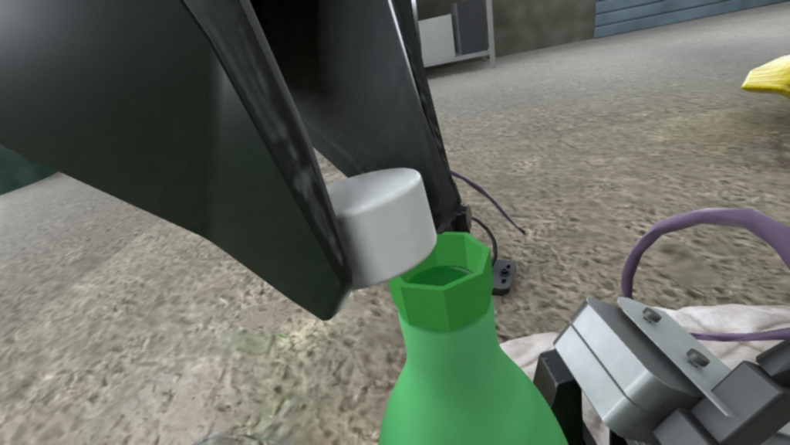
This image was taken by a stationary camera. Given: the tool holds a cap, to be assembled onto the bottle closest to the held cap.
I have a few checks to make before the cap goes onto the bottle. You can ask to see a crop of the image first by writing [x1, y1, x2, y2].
[90, 55, 480, 445]
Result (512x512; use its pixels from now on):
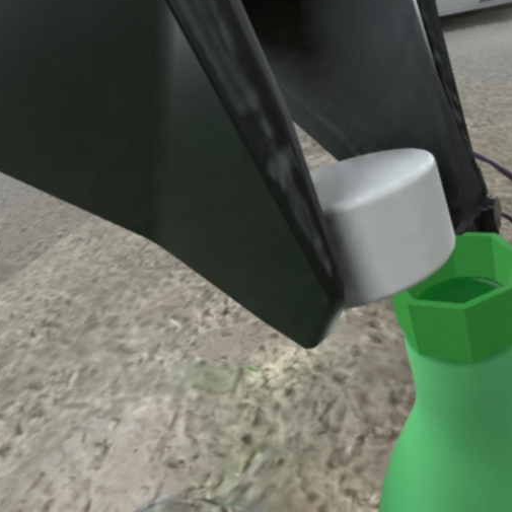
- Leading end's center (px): (369,262)
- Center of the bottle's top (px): (455,265)
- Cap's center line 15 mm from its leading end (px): (341,178)
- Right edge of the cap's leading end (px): (455,238)
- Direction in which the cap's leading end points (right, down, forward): [0.27, 0.90, 0.33]
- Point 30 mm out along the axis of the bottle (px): (427,99)
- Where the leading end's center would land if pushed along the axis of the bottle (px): (376,290)
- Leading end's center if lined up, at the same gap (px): (450,237)
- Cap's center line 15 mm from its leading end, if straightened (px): (347,181)
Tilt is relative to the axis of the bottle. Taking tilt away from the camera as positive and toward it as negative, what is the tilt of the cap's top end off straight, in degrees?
+8°
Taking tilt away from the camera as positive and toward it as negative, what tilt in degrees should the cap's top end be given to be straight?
-8°
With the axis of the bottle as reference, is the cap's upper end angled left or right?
Left
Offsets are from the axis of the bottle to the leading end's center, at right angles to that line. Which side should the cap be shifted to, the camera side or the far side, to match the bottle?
The far side, 2.5 mm.
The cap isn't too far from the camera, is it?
No, it isn't.
